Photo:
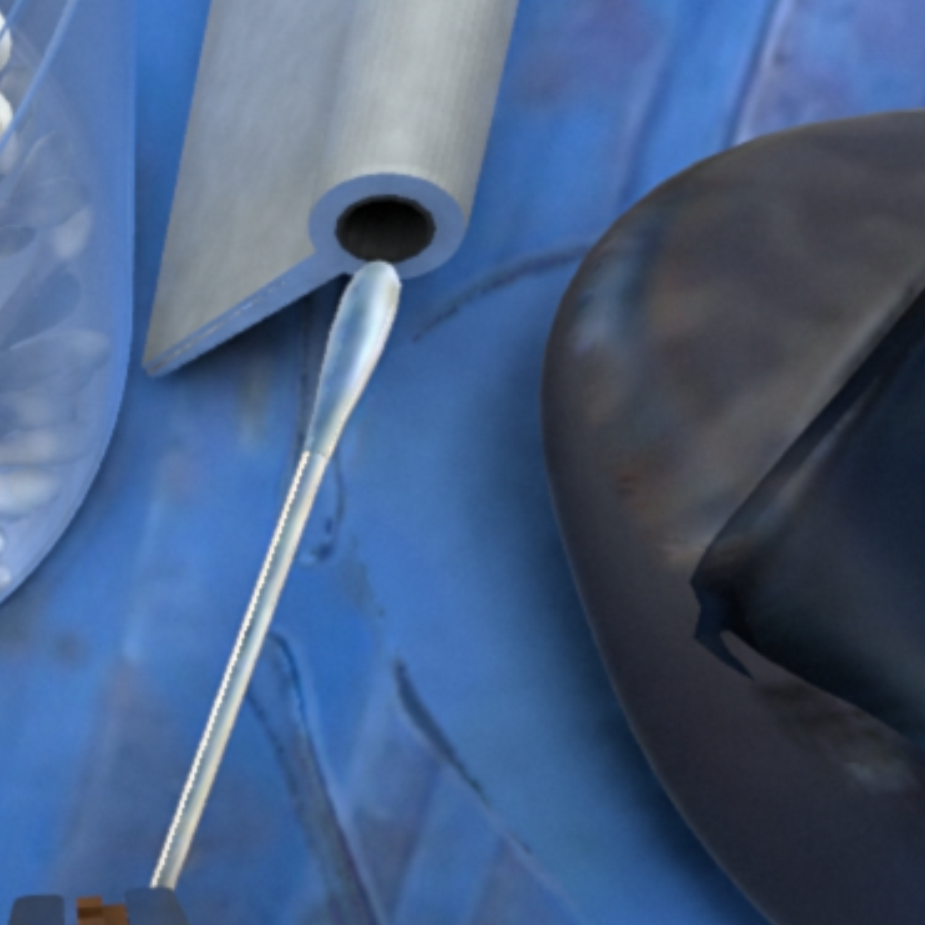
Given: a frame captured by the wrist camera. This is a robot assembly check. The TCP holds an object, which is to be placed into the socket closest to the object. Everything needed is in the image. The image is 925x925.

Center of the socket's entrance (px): [384, 231]
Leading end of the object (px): [382, 267]
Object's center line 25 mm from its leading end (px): [272, 578]
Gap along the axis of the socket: 6 mm
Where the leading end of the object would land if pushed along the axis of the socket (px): [399, 189]
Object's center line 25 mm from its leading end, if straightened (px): [312, 587]

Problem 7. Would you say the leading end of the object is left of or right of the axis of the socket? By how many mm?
0 mm

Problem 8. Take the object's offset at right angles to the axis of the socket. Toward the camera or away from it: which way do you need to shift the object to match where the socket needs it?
Away

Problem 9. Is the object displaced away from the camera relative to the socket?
No
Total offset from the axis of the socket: 5 mm
